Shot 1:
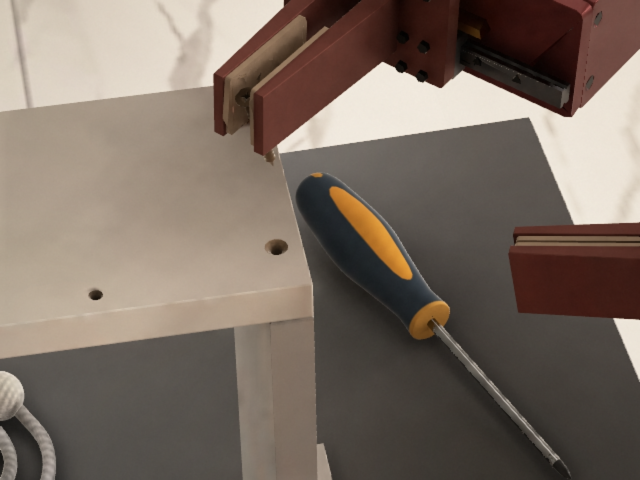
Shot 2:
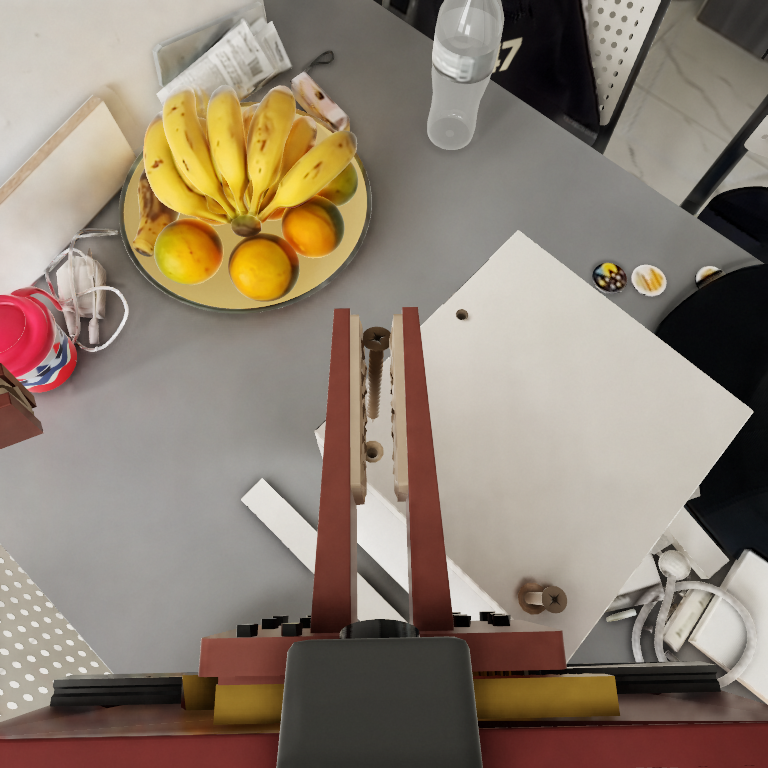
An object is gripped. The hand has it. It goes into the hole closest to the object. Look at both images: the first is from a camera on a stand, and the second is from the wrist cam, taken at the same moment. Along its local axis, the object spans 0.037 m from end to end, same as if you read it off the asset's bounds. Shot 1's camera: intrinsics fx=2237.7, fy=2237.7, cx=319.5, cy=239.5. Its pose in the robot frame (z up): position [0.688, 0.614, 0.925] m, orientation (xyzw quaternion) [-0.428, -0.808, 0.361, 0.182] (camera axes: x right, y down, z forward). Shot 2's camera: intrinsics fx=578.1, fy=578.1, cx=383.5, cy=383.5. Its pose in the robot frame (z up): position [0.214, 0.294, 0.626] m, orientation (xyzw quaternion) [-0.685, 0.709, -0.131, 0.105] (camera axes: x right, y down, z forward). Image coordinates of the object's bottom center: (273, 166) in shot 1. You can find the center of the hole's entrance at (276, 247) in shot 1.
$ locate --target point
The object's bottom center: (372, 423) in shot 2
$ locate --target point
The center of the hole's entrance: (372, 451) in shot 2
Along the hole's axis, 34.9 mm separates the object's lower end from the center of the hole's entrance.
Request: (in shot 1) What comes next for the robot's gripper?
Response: Tilt the object's top 12° right and 13° away from the camera, pivoting on its bottom. Move the object 0.0006 m away from the camera. Then push it straight in.
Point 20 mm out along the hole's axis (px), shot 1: (274, 201)
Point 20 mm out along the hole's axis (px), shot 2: (373, 437)
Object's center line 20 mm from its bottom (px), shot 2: (374, 380)
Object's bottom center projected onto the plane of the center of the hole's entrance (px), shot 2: (371, 450)
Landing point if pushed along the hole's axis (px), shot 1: (276, 248)
